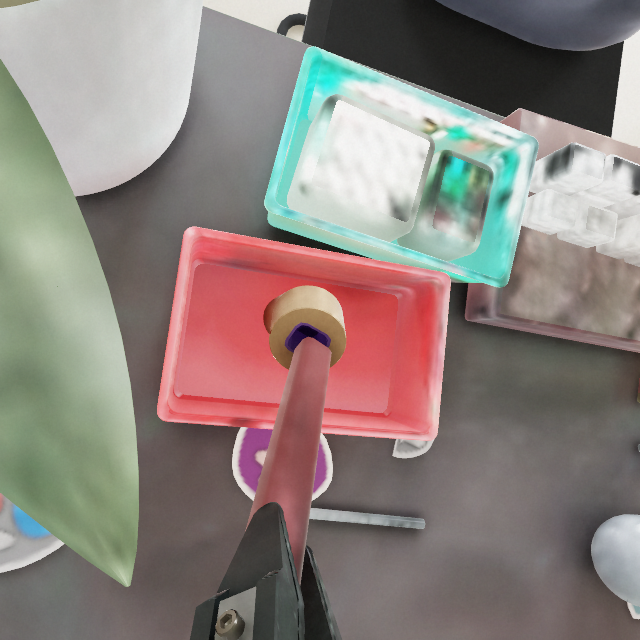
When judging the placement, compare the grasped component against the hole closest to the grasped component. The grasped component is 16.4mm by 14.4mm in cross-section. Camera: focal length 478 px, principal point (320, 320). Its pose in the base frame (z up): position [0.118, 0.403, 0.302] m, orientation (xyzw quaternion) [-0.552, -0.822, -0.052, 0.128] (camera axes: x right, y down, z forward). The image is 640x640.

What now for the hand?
Tilt the grasped component's rear end 7° right, pivoting on its leading end. Shift the grasped component 2 mm left and 4 mm closer to the camera. Then slide it straight in.
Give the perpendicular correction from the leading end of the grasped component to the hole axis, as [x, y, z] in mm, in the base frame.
[-2.5, -4.0, 1.7]
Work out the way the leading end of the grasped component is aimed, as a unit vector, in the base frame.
[-0.59, 0.11, -0.80]
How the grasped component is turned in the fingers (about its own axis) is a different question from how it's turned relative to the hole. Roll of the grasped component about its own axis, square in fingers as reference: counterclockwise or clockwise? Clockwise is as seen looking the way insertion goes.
Counterclockwise
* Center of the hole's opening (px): (307, 342)
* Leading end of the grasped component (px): (312, 353)
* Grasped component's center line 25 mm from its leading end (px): (306, 382)
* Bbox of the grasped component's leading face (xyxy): [294, 336, 331, 368]
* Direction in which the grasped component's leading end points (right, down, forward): [0.09, -0.45, 0.89]
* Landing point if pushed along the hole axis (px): (312, 350)
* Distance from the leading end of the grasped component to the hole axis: 5 mm
